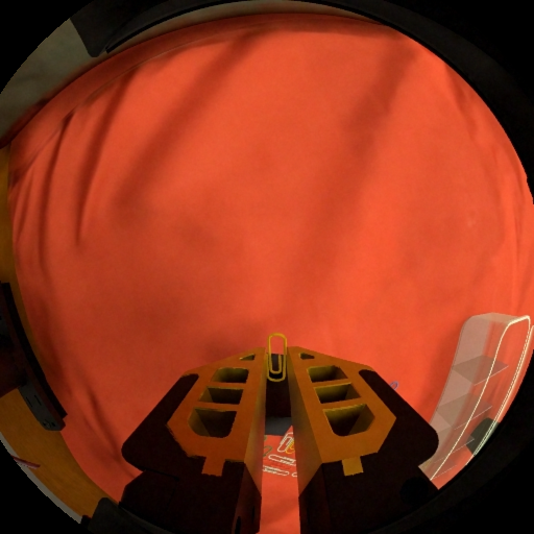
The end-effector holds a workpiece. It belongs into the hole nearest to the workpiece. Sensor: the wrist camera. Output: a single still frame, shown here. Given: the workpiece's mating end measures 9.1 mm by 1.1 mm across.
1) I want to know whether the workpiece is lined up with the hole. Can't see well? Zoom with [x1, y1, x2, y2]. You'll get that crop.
[220, 320, 330, 430]
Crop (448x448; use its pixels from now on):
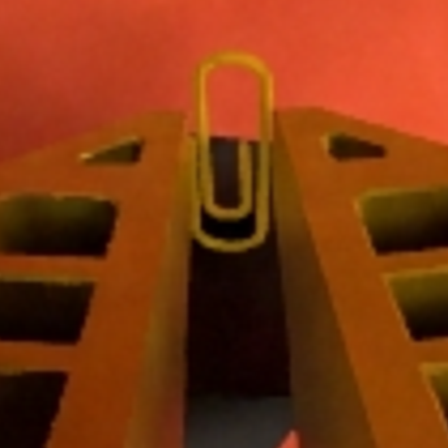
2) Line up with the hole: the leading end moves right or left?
left
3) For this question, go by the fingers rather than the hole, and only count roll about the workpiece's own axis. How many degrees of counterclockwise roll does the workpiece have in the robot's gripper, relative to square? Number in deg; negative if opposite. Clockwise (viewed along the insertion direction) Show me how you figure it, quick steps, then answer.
Across its leading end, its midline runs from (202, 247) to (256, 249)
Square in the fingers, that would run from (202, 249) to (256, 247)
So it's rolled about 6° clockwise
Answer: -6
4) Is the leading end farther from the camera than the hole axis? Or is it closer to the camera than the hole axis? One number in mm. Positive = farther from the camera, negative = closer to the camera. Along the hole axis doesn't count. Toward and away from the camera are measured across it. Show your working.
Leading end at (229, 248), hole at (203, 226)
Gap along the axis ≈ 1.9 mm
Pushed straight in, it lands at (226, 256)
Its miss has a component of 21.7 px closer to the camera
Scale that way ≈ 6.43 px/mm
Offset = 21.7 / 6.43 = 3.4 mm
Answer: -3.4
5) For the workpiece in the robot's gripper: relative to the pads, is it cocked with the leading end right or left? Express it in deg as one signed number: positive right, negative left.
1
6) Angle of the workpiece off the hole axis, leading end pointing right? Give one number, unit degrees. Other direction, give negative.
12
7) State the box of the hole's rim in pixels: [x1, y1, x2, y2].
[145, 200, 260, 252]
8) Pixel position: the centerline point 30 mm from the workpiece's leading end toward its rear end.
(223, 87)
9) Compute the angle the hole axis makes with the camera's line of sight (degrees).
35°
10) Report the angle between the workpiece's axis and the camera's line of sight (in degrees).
32°
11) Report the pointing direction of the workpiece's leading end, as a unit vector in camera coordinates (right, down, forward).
[0.05, 0.88, 0.47]
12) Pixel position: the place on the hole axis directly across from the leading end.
(206, 218)
